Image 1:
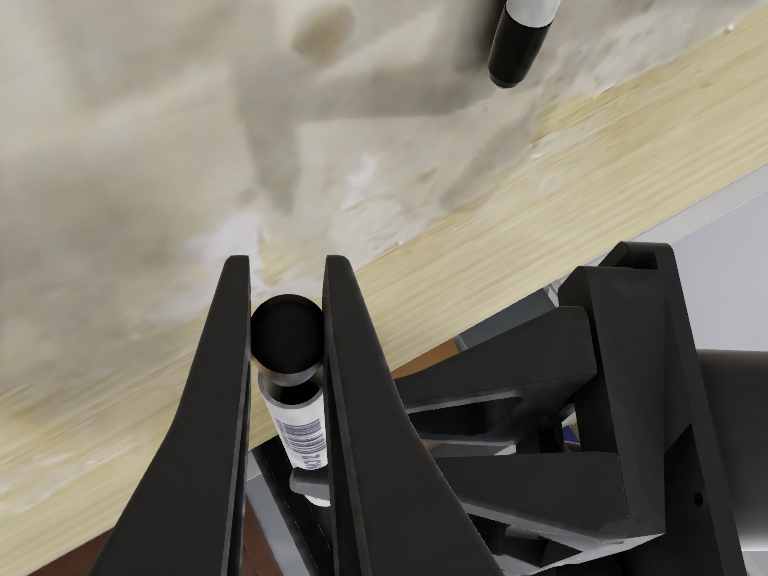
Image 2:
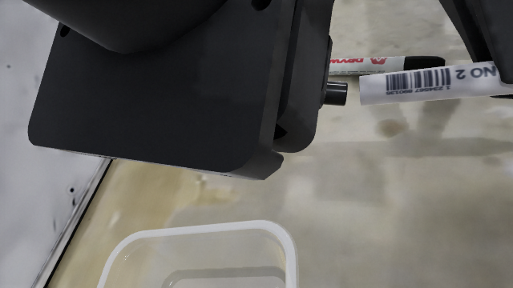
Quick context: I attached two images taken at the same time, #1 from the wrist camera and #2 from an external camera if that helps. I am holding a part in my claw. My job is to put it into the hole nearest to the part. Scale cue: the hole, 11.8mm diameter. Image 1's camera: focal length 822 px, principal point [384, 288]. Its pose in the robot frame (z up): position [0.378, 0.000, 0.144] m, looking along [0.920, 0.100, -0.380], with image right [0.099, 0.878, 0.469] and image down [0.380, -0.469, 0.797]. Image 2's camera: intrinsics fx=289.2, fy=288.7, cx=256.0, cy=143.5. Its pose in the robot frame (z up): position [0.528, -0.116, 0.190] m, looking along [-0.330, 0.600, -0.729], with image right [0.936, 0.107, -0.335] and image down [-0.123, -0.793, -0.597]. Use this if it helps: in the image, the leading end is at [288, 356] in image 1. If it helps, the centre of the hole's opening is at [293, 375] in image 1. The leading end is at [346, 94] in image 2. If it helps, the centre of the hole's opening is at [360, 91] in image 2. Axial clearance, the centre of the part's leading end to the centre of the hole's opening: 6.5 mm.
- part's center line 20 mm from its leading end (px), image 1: [288, 337]
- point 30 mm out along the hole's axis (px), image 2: [298, 97]
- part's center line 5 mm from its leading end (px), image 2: [335, 93]
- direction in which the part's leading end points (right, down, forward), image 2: [0.97, 0.11, -0.22]
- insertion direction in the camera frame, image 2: [0.92, -0.03, -0.39]
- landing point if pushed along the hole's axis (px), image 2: [360, 92]
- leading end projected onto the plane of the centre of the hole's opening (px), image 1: [292, 367]
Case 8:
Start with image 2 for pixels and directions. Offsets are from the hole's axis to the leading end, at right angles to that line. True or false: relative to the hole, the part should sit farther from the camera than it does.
False
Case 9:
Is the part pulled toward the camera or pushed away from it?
pushed
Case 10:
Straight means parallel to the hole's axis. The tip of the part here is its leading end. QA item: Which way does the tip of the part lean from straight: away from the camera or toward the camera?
The tip leans 8.9° away from the camera.
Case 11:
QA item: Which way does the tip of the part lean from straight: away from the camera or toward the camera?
The tip leans 8.9° away from the camera.
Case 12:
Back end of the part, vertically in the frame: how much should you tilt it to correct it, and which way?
9.5°, down
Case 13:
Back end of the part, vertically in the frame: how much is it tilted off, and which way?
9.5°, up
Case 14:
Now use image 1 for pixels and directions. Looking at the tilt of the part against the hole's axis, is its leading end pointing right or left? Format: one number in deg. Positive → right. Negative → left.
-2.5
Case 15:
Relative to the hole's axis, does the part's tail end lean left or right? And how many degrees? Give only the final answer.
right, 2.5 deg
